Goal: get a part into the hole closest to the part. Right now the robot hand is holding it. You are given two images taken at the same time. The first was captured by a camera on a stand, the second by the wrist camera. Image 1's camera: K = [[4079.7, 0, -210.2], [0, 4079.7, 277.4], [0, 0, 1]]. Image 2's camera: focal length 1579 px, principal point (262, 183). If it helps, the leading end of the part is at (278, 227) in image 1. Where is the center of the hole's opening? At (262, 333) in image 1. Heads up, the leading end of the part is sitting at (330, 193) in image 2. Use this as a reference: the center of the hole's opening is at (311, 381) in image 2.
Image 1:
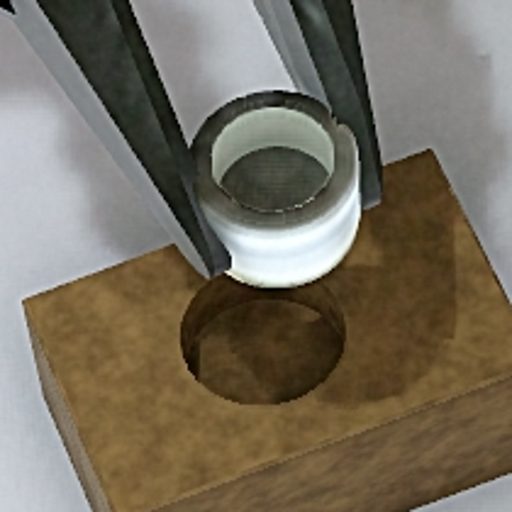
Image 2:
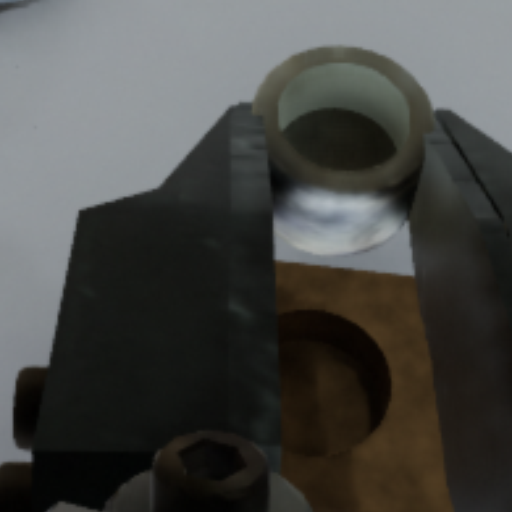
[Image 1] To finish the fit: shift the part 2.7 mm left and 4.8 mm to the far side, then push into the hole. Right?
Yes. It's already straight, so go ahead.
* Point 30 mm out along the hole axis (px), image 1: (241, 167)
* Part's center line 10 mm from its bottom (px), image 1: (273, 168)
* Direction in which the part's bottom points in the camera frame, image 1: [0.15, 0.51, 0.85]
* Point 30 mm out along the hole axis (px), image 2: (345, 228)
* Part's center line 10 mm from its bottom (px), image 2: (342, 127)
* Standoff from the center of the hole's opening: 26.7 mm
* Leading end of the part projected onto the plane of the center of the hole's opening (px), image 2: (303, 331)
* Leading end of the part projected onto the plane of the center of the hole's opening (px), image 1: (295, 372)
